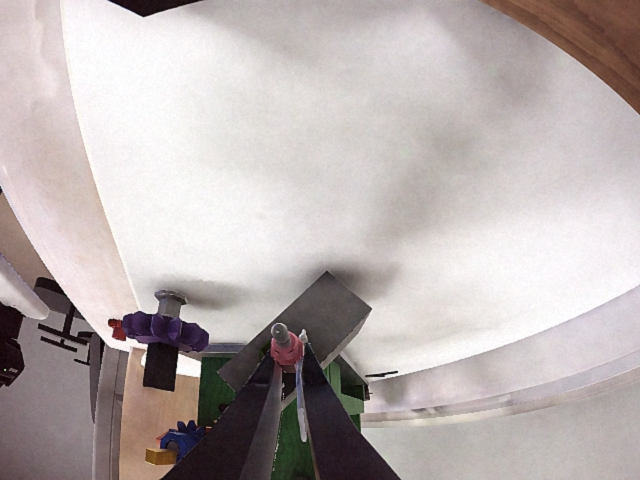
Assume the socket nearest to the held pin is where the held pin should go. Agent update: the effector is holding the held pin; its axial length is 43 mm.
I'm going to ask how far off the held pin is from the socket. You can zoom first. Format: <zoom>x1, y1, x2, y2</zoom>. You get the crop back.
<zoom>240, 290, 360, 410</zoom>
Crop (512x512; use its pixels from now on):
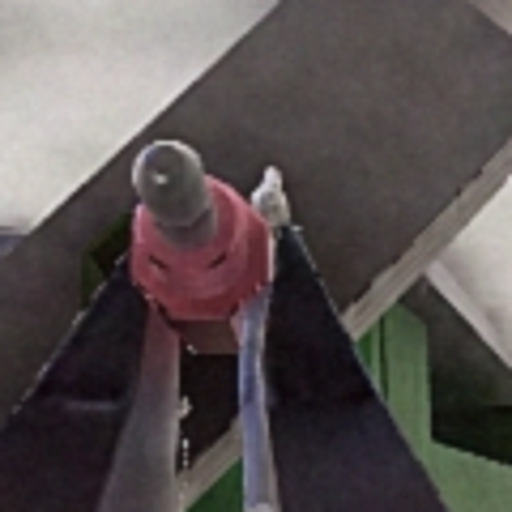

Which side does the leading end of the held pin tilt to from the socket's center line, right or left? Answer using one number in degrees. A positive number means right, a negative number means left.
1

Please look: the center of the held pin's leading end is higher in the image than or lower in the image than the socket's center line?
Lower

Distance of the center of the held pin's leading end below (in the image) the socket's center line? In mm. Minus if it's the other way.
3.0

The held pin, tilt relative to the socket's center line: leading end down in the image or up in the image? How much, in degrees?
0°

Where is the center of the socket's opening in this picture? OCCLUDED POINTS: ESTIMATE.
(150, 280)

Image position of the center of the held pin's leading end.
(219, 297)

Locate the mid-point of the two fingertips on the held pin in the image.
(214, 265)

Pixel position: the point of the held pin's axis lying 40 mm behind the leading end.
(168, 176)

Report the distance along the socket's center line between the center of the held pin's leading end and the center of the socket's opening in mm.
Can't tell exactly when looking along the axis: probably 5 to 18 mm. A side view would help.

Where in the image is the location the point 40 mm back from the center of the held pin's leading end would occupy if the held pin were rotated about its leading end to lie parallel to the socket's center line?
(182, 180)

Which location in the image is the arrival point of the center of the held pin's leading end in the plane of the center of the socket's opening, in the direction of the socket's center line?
(224, 314)

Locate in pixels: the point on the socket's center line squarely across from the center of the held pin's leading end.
(139, 261)
